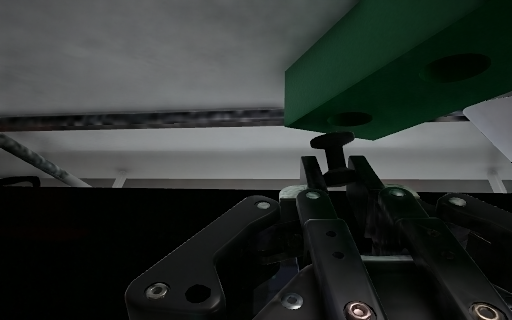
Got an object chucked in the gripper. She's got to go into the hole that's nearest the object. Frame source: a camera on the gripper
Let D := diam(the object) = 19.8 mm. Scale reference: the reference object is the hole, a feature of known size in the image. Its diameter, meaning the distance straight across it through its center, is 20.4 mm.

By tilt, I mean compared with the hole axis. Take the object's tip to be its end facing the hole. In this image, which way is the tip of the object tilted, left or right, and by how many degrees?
Left, 9 degrees
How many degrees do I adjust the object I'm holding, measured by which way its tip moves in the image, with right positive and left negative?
9°
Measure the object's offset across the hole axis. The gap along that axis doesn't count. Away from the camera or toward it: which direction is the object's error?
Toward the camera.
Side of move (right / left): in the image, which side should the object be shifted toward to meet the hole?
Right
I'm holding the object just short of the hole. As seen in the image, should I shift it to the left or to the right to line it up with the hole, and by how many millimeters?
To the right, 8.4 mm
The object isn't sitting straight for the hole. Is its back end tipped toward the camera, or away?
Away
